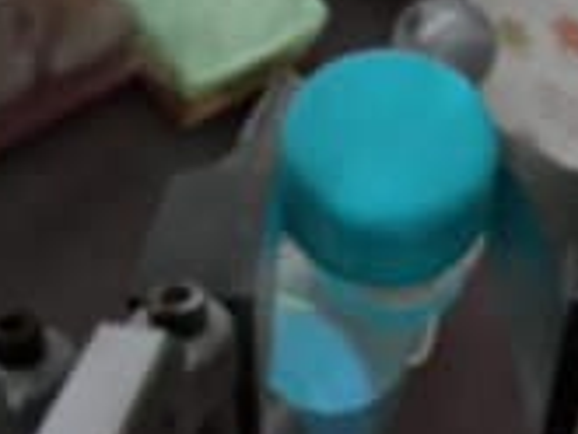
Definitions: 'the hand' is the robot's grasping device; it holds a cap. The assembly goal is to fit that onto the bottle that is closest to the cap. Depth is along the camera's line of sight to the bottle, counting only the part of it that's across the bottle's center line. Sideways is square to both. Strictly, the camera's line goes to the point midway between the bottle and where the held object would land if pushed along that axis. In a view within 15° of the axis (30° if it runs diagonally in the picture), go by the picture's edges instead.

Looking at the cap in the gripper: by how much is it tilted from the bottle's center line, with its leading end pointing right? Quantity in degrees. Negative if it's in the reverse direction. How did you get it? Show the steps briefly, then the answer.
Leading end at (383, 192)
10 mm back along its center line: (388, 158)
If it were straight, that would be at (405, 159)
The difference has a component of 14.5 px left
At about 7.03 px/mm, that's 14.5 / 7.03 = 2.1 mm
Its tail end leans asin(2.1 / 10) = 12° that way, so its leading end points right
Answer: 12
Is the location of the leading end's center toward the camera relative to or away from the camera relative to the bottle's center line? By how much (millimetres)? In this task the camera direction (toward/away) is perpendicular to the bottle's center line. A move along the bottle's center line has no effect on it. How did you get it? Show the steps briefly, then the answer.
Leading end at (383, 192), bottle at (420, 210)
Gap along the axis ≈ 8.3 mm
Pushed straight on, it lands at (367, 216)
Its miss has a component of 36.6 px toward the camera
Scale that way ≈ 5.13 px/mm
Offset = 36.6 / 5.13 = 7.1 mm
Answer: Toward, 7.1 mm
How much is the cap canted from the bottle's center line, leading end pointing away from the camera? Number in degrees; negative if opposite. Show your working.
Leading end at (383, 192)
10 mm back along its center line: (388, 158)
If it were straight, that would be at (405, 159)
The difference has a component of 8.1 px toward the camera
At about 5.66 px/mm, that's 8.1 / 5.66 = 1.4 mm
Its tail end leans asin(1.4 / 10) = 8° that way, so its leading end points away from the camera
Answer: 8
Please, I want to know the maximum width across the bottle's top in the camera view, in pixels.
146 px
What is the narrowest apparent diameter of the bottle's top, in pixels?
120 px
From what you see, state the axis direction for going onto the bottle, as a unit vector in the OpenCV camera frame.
[-0.27, 0.51, 0.82]
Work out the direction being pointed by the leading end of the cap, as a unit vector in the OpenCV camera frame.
[-0.02, 0.52, 0.85]
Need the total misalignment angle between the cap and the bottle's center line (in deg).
15°
